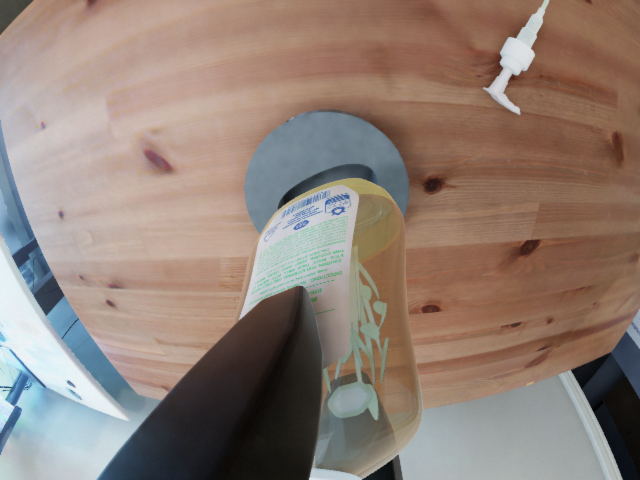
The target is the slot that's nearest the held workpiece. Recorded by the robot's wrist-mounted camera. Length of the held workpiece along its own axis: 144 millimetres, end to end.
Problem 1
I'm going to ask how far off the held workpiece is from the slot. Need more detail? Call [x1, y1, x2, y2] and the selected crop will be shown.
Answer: [180, 90, 460, 370]
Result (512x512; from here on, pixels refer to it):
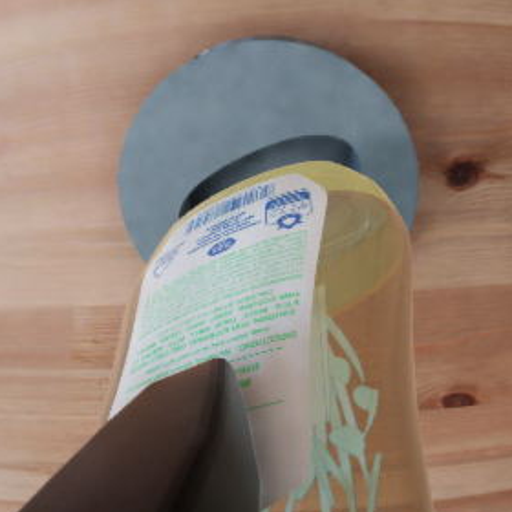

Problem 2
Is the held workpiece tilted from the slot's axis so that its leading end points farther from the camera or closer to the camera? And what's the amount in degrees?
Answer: Closer, 1 degree

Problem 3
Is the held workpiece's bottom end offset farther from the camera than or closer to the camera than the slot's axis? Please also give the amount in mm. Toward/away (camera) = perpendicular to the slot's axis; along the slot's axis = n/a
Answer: Closer, 6.6 mm

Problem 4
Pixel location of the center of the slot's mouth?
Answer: (268, 196)

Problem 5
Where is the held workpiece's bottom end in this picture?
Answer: (264, 232)

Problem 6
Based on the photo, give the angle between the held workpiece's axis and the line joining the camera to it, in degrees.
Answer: 25 degrees

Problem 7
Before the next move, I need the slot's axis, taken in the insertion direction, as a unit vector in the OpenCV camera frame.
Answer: [0.03, -0.49, 0.87]

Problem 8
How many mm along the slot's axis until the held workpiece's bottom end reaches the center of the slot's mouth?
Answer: 48.6 mm

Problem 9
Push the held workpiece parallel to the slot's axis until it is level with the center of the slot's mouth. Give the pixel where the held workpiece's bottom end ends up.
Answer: (266, 180)

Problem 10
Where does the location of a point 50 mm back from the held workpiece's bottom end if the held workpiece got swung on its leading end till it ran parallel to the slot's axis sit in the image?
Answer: (261, 328)
